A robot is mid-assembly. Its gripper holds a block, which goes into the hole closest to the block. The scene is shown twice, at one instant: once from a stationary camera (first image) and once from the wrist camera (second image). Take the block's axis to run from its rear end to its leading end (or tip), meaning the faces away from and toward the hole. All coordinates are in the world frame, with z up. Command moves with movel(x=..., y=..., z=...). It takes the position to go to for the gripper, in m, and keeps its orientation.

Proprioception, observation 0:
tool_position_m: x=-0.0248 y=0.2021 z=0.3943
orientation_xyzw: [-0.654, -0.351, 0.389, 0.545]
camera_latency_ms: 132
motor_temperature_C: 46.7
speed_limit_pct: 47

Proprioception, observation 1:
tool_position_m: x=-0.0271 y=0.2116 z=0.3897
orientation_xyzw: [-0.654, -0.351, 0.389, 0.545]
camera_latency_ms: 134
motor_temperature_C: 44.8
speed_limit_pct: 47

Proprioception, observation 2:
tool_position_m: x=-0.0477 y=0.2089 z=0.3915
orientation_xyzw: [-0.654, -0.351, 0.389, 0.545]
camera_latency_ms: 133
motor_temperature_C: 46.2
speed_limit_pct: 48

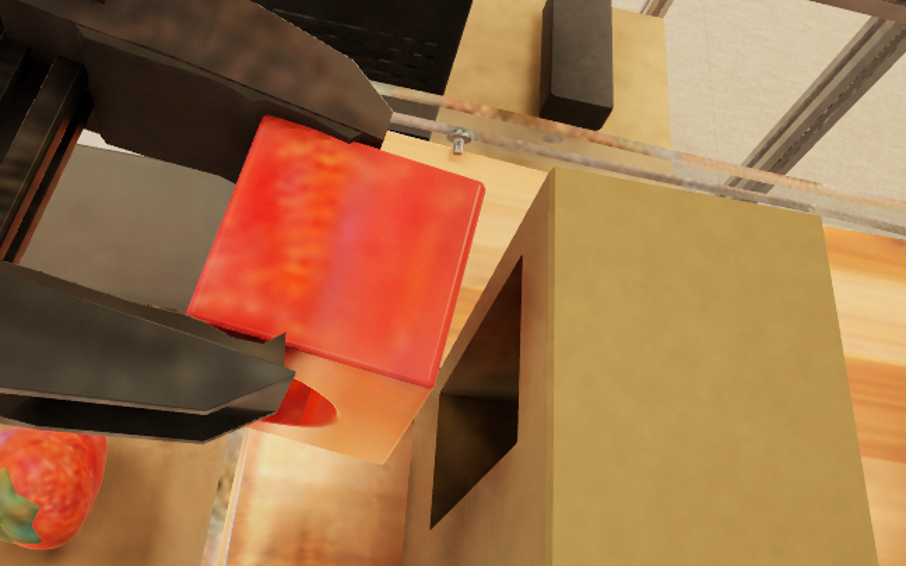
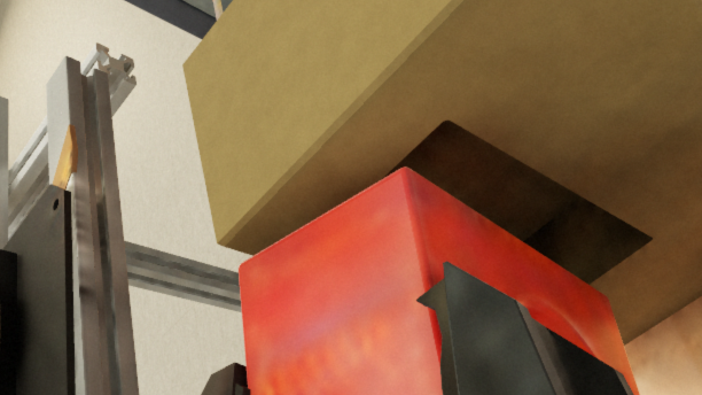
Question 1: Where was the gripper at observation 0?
x=-0.0248 y=0.2021 z=0.3943
